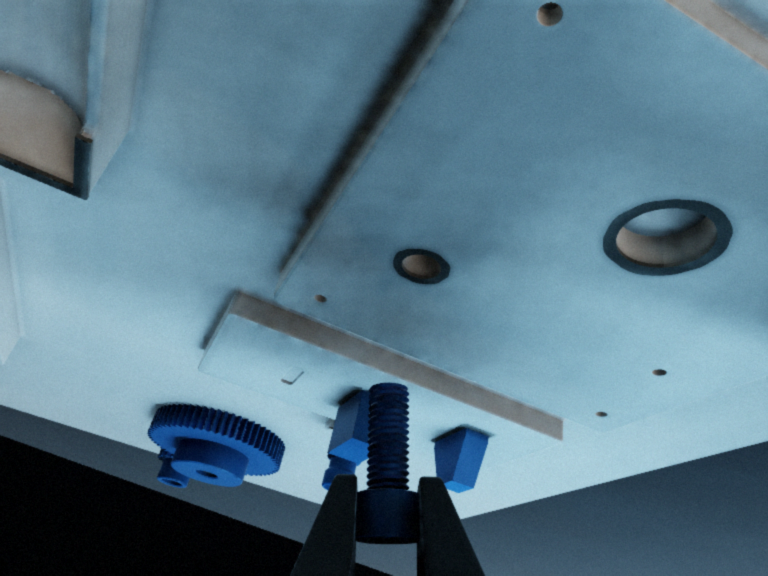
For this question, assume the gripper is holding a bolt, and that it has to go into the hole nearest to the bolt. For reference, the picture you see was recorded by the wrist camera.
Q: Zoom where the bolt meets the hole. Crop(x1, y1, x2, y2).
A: crop(180, 150, 600, 570)
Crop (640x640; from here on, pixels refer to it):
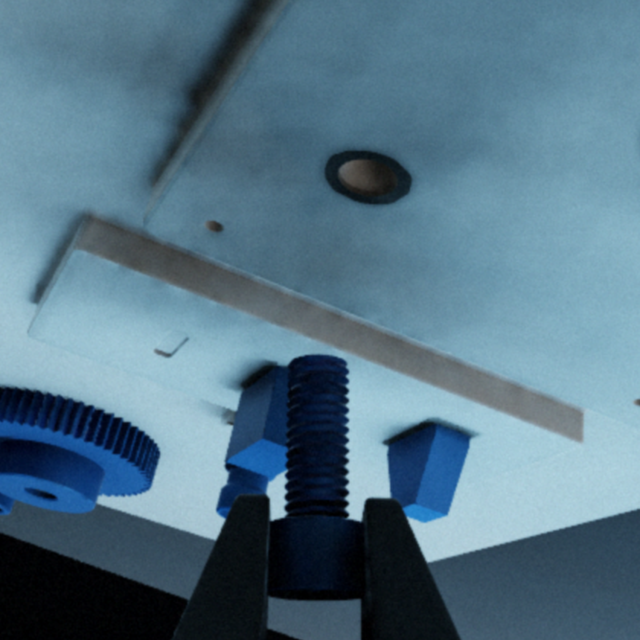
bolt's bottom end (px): (318, 364)
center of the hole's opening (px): (367, 178)
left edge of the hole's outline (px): (337, 172)
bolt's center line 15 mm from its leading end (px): (317, 482)
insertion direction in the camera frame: [0.18, -0.81, 0.55]
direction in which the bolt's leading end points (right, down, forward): [0.02, -0.88, 0.47]
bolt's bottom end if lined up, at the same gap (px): (333, 360)
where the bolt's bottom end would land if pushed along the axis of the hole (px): (354, 184)
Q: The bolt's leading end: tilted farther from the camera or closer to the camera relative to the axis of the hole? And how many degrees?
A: 5° closer
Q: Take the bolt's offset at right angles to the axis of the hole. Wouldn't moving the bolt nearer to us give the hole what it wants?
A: Yes
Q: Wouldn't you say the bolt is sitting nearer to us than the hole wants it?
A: No
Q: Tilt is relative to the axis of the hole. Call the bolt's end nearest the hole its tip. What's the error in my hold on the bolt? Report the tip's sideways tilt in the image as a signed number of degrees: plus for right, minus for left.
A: -10°
